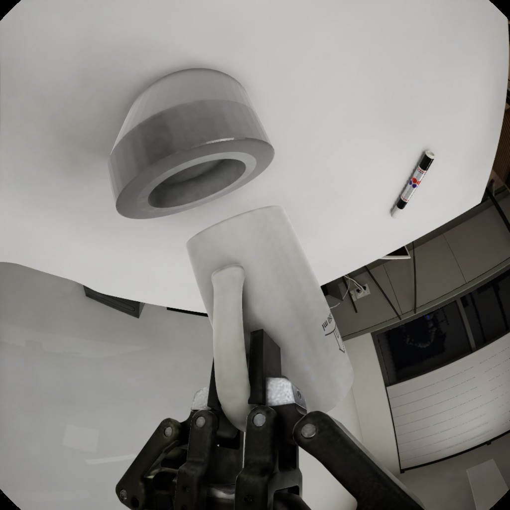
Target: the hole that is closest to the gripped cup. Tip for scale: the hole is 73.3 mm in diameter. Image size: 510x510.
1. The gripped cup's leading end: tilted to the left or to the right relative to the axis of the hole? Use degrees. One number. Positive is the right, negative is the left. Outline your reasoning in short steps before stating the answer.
Leading end at (234, 226)
50 mm back along its center line: (261, 295)
If it were straight, that would be at (261, 295)
The difference has a component of 0.1 px to the left
At about 1.48 px/mm, that's 0.1 / 1.48 = 0.1 mm
Its back end leans asin(0.1 / 50) = 0° that way
=> 0
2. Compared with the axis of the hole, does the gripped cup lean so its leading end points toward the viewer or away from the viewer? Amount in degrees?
away, 2 deg
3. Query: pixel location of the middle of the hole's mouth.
(197, 185)
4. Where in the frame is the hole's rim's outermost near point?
(188, 167)
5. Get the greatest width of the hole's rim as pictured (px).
104 px
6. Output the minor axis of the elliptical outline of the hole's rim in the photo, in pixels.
34 px
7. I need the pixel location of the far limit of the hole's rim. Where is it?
(203, 198)
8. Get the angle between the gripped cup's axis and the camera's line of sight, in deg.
81 deg
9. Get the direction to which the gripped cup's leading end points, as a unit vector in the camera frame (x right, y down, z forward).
[-0.37, -0.93, 0.01]
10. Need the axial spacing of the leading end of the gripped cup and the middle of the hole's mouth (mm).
37.1 mm
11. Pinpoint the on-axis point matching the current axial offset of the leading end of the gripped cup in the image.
(215, 234)
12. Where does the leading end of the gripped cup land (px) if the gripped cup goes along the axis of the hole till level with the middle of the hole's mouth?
(215, 177)
